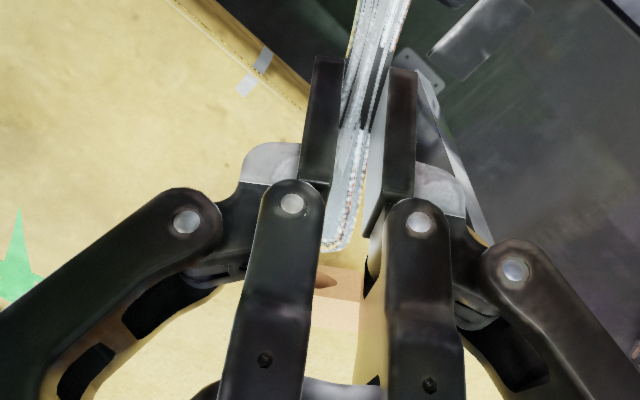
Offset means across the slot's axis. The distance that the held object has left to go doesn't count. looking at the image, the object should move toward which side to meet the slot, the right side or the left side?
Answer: the right side
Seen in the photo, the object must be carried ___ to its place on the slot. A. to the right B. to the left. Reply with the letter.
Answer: A
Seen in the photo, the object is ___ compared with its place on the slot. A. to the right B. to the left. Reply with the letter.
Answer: B
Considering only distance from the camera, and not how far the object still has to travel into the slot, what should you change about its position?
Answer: Move it farther from the camera
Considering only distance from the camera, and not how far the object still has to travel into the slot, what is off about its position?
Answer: It is too close to the camera
